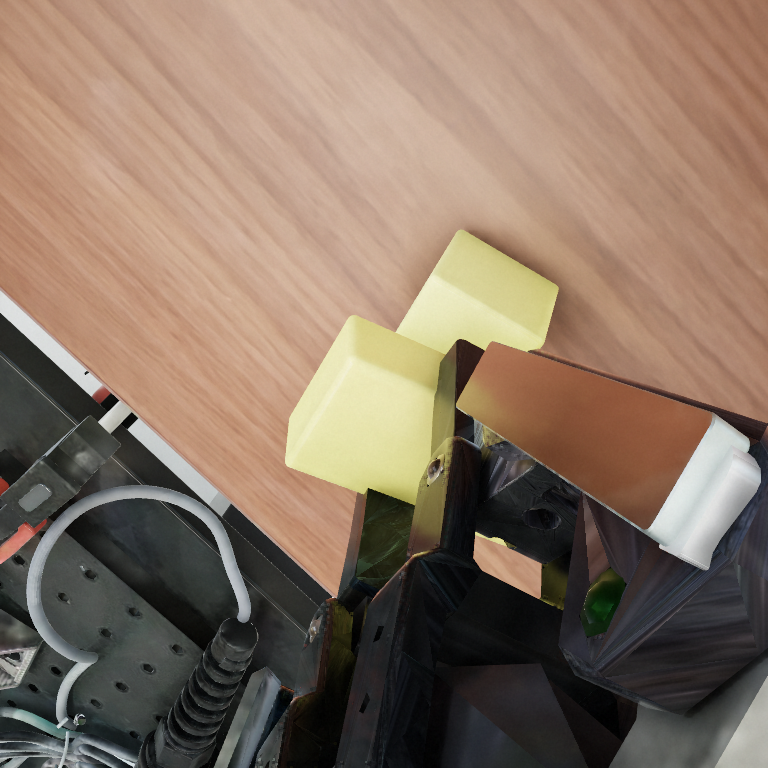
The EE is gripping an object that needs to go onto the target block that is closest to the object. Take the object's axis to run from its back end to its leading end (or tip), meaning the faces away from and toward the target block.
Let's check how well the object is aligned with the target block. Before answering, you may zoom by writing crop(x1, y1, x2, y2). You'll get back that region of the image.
crop(220, 150, 640, 570)
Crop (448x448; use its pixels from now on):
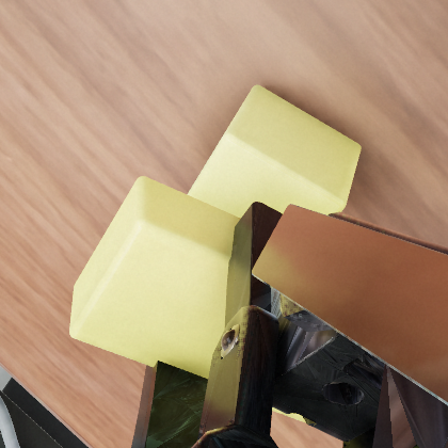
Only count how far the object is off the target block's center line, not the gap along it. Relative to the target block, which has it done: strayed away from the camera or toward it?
away
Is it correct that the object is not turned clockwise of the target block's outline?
No
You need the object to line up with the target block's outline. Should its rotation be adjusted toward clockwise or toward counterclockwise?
It should be adjusted toward counterclockwise.
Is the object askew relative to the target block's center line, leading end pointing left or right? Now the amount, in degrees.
left, 19.1°
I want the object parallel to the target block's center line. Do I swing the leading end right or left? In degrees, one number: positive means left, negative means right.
-19.1
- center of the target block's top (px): [252, 218]
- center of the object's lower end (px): [243, 288]
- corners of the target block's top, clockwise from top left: [225, 129], [348, 205], [277, 299], [164, 230]
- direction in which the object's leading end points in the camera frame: [-0.04, -0.58, 0.81]
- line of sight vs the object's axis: 38.7°
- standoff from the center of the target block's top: 20 mm
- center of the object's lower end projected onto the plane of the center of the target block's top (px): [264, 237]
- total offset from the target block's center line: 5 mm
